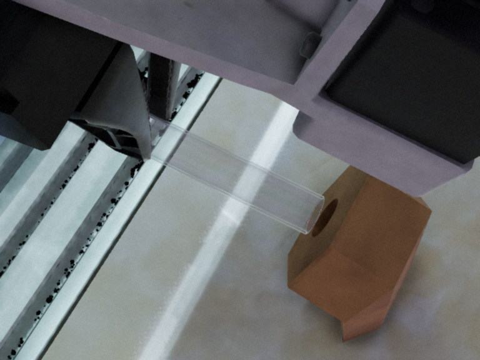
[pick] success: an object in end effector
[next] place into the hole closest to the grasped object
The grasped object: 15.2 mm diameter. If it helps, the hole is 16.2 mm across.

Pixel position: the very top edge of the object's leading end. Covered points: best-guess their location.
(324, 196)
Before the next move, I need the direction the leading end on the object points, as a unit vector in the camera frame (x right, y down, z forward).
[0.90, 0.44, 0.03]
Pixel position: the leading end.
(314, 215)
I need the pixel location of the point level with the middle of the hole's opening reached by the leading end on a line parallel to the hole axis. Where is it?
(321, 219)
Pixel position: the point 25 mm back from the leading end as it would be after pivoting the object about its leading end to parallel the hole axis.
(256, 178)
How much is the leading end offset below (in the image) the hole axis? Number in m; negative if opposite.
0.0012
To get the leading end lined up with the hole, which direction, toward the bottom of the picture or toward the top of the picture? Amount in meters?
up, 0.0012 m
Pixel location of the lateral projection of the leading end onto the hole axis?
(318, 213)
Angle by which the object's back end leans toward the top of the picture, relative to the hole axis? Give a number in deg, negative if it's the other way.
-7
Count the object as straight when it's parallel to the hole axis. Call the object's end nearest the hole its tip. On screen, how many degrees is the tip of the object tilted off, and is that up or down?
7°, up
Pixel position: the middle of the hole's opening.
(324, 217)
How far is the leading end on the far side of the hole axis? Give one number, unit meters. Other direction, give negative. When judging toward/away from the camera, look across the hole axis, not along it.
0.0028
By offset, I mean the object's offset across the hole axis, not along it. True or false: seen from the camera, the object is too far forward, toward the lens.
False
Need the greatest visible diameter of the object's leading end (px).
42 px
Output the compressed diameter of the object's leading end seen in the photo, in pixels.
7 px
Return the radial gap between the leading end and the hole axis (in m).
0.0030 m
